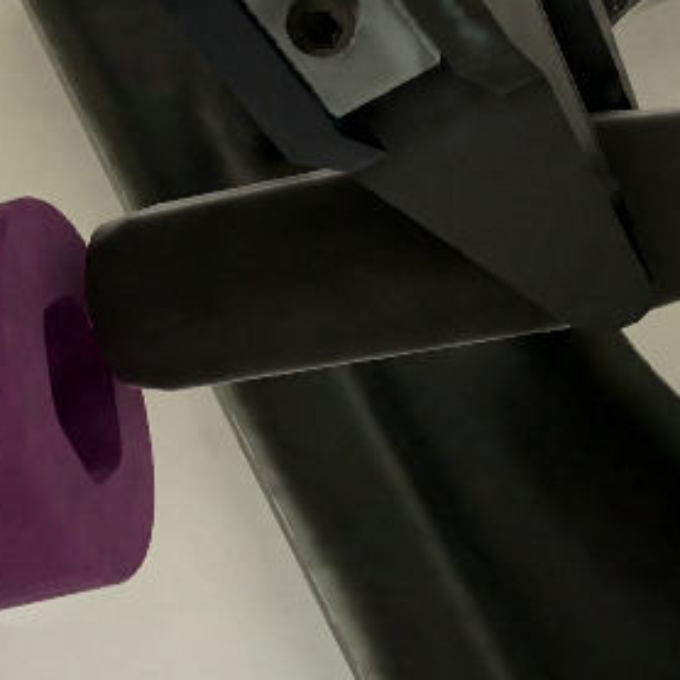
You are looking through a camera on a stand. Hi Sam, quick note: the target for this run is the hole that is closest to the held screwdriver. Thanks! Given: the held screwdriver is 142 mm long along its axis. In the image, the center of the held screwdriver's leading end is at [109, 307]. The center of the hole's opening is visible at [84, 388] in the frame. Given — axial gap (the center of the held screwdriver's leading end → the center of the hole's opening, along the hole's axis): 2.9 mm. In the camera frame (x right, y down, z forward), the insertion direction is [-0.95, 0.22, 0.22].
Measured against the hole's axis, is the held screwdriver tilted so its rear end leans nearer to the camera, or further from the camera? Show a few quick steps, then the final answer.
If it were straight, the held screwdriver would be seen about 73° from end-on
It's seen about 66° from end-on
Its rear end leans 73 - 66 = 7° nearer to the camera, so its leading end points further from the camera
Answer: Nearer

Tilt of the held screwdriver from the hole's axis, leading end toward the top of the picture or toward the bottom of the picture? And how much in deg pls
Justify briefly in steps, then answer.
Leading end at [109, 307]
50 mm back along its center line: [614, 214]
If it were straight, that would be at [613, 178]
The difference has a component of 35.3 px toward the bottom of the picture
At about 11.08 px/mm, that's 35.3 / 11.08 = 3.2 mm
Its rear end leans asin(3.2 / 50) = 4° that way, so its leading end points toward the top of the picture
Answer: Up, 4°

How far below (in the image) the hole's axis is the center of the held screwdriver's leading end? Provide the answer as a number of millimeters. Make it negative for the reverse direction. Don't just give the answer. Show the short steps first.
Leading end at [109, 307], hole at [84, 388]
Gap along the axis ≈ 2.9 mm
Pushed straight in, it lands at [81, 314]
Its miss has a component of 72.1 px toward the top of the picture
Scale that way ≈ 10.32 px/mm
Offset = 72.1 / 10.32 = 7.0 mm
Answer: -7.0

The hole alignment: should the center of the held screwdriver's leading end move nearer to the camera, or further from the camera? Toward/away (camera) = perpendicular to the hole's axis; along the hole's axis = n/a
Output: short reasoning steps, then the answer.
Leading end at [109, 307], hole at [84, 388]
Gap along the axis ≈ 2.9 mm
Pushed straight in, it lands at [81, 314]
Its miss has a component of 16.4 px further from the camera
Scale that way ≈ 3.23 px/mm
Offset = 16.4 / 3.23 = 5.1 mm
Answer: Nearer
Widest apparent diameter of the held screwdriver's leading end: 167 px
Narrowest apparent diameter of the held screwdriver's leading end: 68 px
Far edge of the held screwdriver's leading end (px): [141, 301]
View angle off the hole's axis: 72°
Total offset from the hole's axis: 8.6 mm
